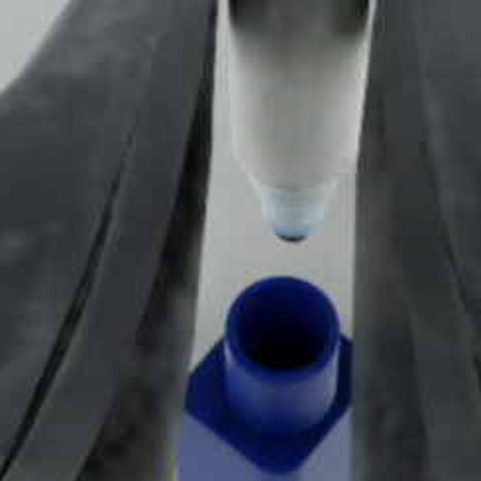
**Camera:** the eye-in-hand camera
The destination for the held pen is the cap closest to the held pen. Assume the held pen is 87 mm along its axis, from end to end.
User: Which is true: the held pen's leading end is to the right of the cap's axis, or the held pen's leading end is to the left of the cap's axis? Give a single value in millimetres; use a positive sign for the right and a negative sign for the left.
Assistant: 0.5
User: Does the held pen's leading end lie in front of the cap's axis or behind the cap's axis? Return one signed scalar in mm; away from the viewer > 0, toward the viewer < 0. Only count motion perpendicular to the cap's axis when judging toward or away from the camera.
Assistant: 6.0
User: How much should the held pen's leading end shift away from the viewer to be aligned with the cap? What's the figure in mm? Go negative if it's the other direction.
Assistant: -6.0
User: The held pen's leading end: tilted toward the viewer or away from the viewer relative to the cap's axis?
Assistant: away
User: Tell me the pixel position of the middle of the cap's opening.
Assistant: (282, 327)
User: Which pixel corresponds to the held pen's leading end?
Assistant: (292, 230)
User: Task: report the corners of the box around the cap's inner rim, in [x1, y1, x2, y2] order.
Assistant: [235, 283, 329, 371]
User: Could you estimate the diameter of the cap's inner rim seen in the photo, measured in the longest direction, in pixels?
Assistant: 94 px
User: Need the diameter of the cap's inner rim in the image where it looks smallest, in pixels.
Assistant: 87 px
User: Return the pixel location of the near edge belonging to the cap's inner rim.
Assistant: (280, 371)
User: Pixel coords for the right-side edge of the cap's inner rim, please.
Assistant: (330, 328)
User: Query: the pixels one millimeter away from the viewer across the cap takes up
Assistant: 11.9
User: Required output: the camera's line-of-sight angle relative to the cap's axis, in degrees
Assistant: 25°
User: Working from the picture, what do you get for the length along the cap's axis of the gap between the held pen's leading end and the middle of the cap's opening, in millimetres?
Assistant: 4.6 mm
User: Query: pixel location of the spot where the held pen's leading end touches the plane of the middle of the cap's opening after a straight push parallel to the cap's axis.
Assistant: (291, 257)
